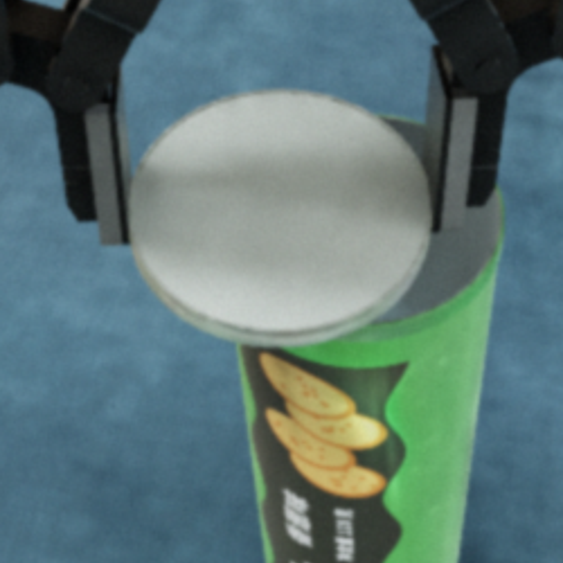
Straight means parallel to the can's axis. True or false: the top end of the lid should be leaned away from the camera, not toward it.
True
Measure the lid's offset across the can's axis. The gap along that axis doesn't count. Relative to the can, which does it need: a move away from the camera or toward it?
away
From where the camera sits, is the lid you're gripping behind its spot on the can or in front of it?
In front
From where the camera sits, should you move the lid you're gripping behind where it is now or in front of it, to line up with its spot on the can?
Behind
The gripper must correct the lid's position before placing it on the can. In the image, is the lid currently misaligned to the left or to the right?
To the left
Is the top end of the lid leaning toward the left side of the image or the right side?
Right side
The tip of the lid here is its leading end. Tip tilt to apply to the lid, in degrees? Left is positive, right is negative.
-3°
